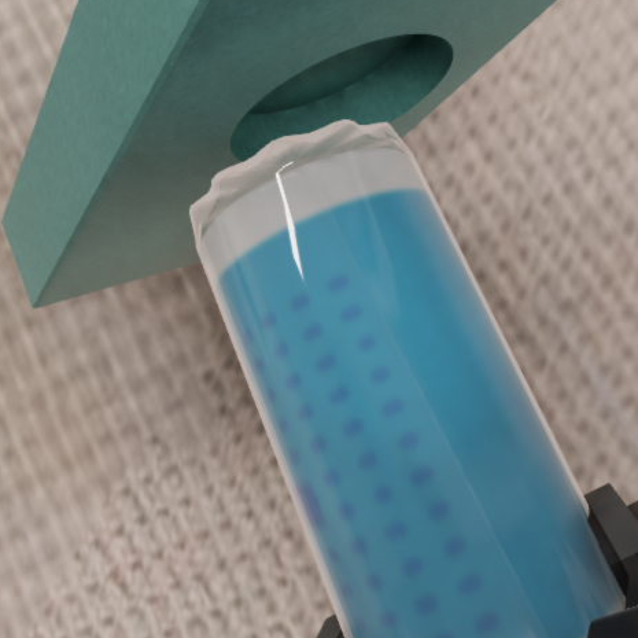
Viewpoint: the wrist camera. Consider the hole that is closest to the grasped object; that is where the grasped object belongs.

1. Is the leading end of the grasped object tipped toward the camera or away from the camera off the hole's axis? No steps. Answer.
Away
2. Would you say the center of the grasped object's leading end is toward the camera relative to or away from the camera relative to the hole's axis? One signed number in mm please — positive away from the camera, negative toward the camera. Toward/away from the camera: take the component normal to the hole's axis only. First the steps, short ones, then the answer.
Leading end at (296, 176), hole at (345, 105)
Gap along the axis ≈ 7.5 mm
Pushed straight in, it lands at (281, 144)
Its miss has a component of 8.5 px away from the camera
Scale that way ≈ 1.73 px/mm
Offset = 8.5 / 1.73 = 4.9 mm
=> 4.9
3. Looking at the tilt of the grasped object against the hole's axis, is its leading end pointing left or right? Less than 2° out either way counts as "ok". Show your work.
Leading end at (296, 176)
50 mm back along its center line: (400, 414)
If it were straight, that would be at (404, 411)
The difference has a component of 2.7 px left
At about 5.5 px/mm, that's 2.7 / 5.5 = 0.5 mm
Its tail end leans asin(0.5 / 50) = 1° that way, so its leading end points right
=> ok
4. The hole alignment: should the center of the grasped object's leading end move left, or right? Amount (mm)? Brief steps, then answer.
Leading end at (296, 176), hole at (345, 105)
Gap along the axis ≈ 7.5 mm
Pushed straight in, it lands at (281, 144)
Its miss has a component of 73.8 px left
Scale that way ≈ 5.04 px/mm
Offset = 73.8 / 5.04 = 14.6 mm
=> Right, 14.6 mm
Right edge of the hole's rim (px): (453, 56)
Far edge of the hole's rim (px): (355, 140)
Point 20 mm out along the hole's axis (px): (388, 195)
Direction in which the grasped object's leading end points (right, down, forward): [-0.42, -0.87, 0.27]
